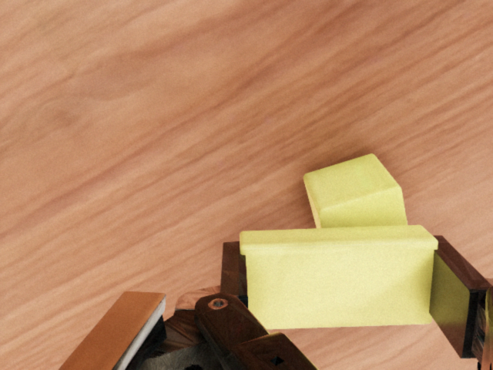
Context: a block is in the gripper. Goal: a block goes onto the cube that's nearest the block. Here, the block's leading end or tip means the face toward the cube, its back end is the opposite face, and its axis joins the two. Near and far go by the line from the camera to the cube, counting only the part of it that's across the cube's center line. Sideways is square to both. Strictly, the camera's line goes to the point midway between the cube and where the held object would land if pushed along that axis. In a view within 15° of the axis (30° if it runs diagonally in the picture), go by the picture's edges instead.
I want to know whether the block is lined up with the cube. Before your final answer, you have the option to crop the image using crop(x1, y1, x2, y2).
crop(230, 100, 490, 360)
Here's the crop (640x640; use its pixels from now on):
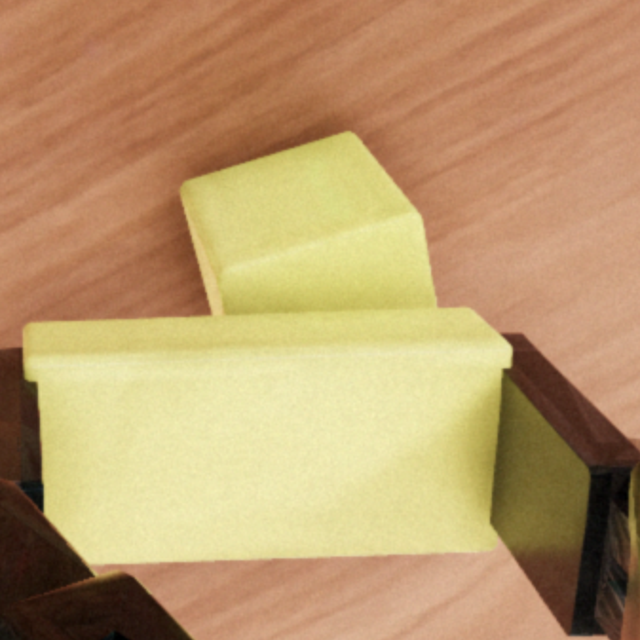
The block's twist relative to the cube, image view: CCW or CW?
CW
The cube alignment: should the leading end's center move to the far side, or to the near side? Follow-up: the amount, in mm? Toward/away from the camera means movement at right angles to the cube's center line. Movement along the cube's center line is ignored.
near side, 2.0 mm
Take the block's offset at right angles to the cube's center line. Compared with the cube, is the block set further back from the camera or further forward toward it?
Further back
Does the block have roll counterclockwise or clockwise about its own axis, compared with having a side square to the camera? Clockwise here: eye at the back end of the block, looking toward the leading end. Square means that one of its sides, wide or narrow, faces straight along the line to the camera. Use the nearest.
clockwise
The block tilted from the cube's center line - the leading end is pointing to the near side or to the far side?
far side
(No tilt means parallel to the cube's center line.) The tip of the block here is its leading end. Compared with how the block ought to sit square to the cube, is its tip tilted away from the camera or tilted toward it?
Away from the camera
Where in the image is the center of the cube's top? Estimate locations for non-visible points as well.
[337, 329]
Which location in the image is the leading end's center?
[245, 411]
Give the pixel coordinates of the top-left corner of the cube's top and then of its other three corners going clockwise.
[210, 273], [423, 208], [456, 382], [258, 440]
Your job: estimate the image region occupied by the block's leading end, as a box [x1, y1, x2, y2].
[22, 304, 472, 514]
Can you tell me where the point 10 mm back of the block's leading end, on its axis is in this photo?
[259, 443]
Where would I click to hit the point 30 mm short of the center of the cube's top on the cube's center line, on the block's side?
[408, 463]
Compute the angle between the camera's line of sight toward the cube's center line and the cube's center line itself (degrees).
35°
